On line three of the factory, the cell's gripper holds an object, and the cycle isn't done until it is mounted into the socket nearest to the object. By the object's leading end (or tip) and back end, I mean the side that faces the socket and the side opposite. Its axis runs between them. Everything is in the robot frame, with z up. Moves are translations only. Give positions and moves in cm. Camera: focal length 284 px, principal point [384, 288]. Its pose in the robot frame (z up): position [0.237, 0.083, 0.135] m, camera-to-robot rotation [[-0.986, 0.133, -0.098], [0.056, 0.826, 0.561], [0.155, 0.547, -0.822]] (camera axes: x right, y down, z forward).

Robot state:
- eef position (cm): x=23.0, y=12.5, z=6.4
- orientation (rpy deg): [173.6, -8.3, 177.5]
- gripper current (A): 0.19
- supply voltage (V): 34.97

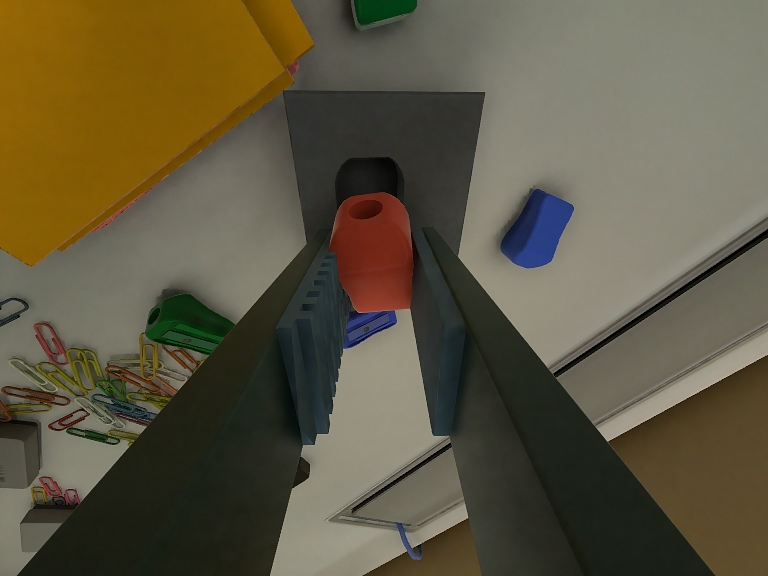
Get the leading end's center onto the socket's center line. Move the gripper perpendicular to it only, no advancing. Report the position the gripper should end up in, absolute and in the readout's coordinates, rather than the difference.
x=23.0, y=12.2, z=6.4

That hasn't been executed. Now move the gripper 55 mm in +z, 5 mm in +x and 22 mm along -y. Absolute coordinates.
x=23.5, y=10.3, z=11.9
